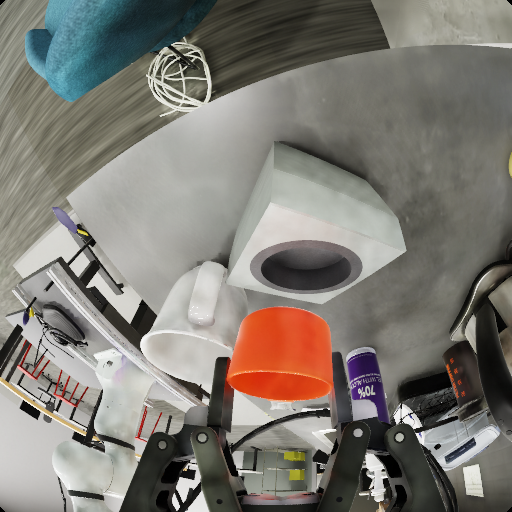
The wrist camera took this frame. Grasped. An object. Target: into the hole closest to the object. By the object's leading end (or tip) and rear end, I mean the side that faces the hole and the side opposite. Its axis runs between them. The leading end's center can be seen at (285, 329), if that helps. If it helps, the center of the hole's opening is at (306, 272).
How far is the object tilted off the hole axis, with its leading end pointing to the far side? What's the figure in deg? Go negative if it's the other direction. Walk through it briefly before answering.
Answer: If it were straight, the object would be seen about 76° from end-on
It's seen about 60° from end-on
Its rear end leans 76 - 60 = 16° to the near side, so its leading end points to the far side
Answer: +16
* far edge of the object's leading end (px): (285, 348)
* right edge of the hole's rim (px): (350, 273)
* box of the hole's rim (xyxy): [261, 247, 351, 290]
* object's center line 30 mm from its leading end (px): (280, 379)
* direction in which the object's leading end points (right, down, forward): [0.14, -0.69, 0.71]
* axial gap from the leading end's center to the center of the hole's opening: 35.9 mm
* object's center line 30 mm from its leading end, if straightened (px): (281, 382)
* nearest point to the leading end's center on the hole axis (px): (305, 329)
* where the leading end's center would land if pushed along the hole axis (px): (288, 273)
